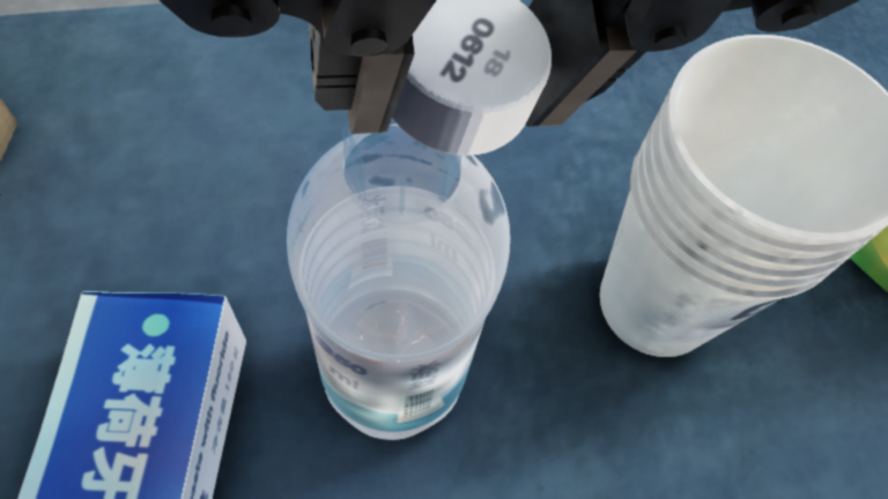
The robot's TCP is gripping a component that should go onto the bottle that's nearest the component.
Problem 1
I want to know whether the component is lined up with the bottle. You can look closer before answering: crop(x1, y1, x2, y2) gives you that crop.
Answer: crop(250, 0, 560, 310)
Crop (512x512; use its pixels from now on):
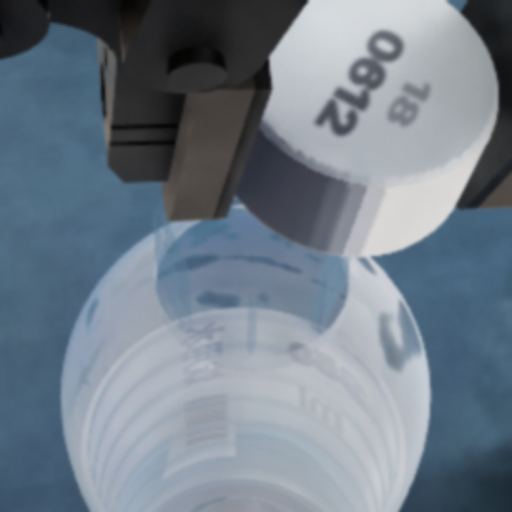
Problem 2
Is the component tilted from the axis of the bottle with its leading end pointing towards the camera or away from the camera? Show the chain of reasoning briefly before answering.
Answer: Leading end at [340, 153]
10 mm back along its center line: [357, 101]
If it were straight, that would be at [347, 96]
The difference has a component of 3.3 px towards the camera
At about 6.68 px/mm, that's 3.3 / 6.68 = 0.5 mm
Its back end leans asin(0.5 / 10) = 3° that way, so its leading end points away from the camera
Answer: Away
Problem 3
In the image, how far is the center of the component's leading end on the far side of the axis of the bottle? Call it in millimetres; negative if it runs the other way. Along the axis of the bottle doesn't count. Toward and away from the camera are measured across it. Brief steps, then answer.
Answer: Leading end at [340, 153], bottle at [255, 217]
Gap along the axis ≈ 7.3 mm
Pushed straight on, it lands at [334, 191]
Its miss has a component of 33.1 px away from the camera
Scale that way ≈ 6.41 px/mm
Offset = 33.1 / 6.41 = 5.2 mm
Answer: 5.2
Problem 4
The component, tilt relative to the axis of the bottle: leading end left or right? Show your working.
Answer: Leading end at [340, 153]
10 mm back along its center line: [357, 101]
If it were straight, that would be at [347, 96]
The difference has a component of 9.8 px right
At about 8.78 px/mm, that's 9.8 / 8.78 = 1.1 mm
Its back end leans asin(1.1 / 10) = 6° that way, so its leading end points left
Answer: Left
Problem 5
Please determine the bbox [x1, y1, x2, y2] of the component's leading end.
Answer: [214, 53, 460, 262]
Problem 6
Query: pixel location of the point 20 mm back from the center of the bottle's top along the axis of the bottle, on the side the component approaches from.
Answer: [260, 106]
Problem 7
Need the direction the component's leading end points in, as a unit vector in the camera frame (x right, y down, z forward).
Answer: [-0.18, 0.41, 0.89]
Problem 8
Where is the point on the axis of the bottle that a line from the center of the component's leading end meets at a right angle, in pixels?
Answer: [257, 179]
